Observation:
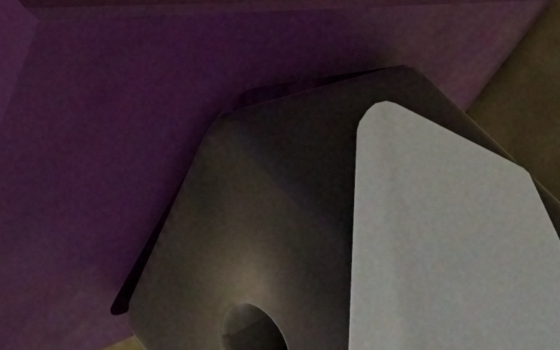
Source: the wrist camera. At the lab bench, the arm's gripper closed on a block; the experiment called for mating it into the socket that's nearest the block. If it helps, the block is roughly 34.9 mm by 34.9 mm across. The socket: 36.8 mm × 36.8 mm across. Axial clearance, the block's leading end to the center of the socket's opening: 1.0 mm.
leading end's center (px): (263, 182)
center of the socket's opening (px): (267, 186)
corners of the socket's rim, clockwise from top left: (231, 91), (418, 62), (289, 246), (101, 322)
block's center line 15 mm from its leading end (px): (344, 271)
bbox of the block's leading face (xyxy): [113, 54, 407, 315]
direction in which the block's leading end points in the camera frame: [-0.66, -0.69, 0.30]
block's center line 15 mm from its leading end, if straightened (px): (345, 271)
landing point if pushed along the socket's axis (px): (258, 177)
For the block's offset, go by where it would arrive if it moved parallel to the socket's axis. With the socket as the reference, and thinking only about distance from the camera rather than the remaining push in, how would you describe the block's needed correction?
Further from the camera
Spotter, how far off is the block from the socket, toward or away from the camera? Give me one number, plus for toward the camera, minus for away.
+4.4 mm
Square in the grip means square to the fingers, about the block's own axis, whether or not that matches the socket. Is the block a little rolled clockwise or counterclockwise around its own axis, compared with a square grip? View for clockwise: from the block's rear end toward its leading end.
counterclockwise
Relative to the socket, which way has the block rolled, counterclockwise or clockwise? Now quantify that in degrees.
counterclockwise, 6.3 degrees
